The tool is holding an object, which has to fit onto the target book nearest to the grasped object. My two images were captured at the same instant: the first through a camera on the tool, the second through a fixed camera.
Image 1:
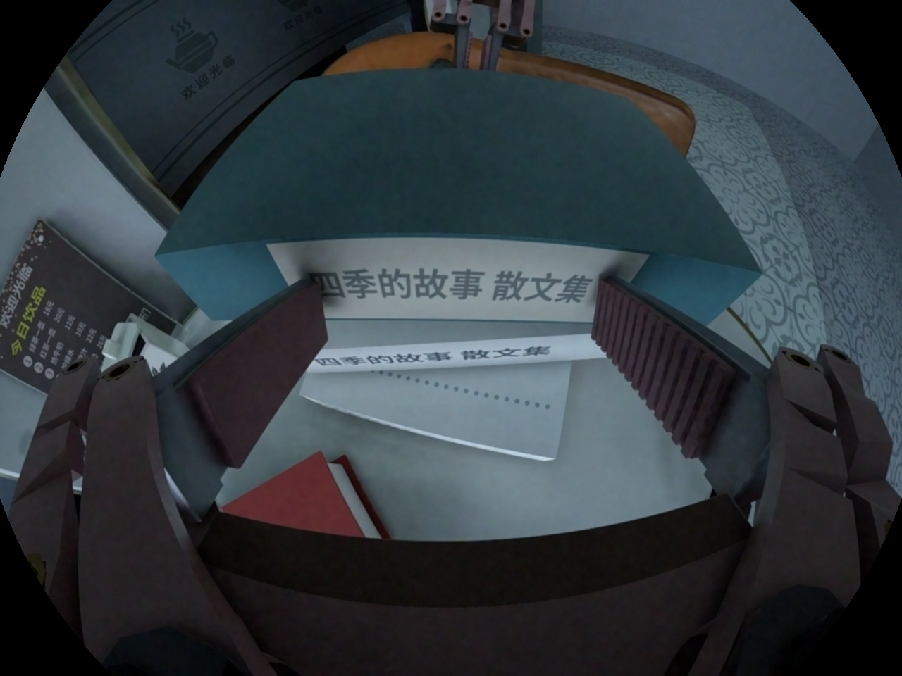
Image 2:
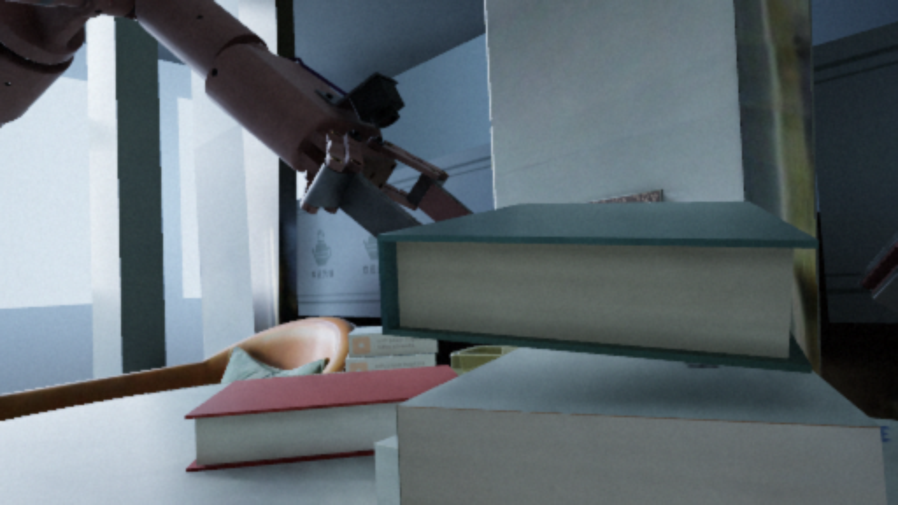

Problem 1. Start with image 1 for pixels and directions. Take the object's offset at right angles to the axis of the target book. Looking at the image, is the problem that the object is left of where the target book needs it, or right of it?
It's left of it.

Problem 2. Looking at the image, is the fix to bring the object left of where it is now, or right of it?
The fix is to bring it right.

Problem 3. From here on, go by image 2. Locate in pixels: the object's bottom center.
[605, 292]

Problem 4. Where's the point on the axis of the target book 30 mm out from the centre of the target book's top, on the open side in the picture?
[628, 304]

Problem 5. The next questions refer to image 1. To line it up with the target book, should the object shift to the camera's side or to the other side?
the other side

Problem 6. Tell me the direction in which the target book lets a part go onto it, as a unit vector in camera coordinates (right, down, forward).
[0.12, 0.38, 0.92]

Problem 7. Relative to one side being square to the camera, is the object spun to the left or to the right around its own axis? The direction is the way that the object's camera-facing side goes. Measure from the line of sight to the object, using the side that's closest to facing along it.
Right

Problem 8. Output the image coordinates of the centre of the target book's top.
[474, 221]

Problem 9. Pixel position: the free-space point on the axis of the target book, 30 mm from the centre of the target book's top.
[470, 184]

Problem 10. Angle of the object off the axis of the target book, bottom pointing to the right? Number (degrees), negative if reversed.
-10

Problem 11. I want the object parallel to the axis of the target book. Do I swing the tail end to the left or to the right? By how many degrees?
10 deg left

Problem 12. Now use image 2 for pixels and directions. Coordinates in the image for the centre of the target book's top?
[632, 361]

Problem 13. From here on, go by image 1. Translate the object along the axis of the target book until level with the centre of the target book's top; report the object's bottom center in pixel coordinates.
[472, 236]

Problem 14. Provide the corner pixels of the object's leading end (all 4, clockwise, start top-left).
[306, 133], [609, 145], [704, 328], [211, 320]

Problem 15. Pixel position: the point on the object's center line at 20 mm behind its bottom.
[470, 156]

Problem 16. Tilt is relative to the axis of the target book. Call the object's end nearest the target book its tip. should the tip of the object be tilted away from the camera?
yes

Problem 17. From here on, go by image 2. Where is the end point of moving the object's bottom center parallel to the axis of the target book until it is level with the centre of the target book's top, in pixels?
[609, 360]

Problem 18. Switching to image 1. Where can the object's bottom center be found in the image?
[467, 189]

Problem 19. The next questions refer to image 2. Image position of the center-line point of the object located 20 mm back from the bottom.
[605, 255]

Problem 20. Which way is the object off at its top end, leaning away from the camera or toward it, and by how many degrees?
Toward the camera, 10°

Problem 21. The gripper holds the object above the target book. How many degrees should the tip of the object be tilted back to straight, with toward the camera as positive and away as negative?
+10°
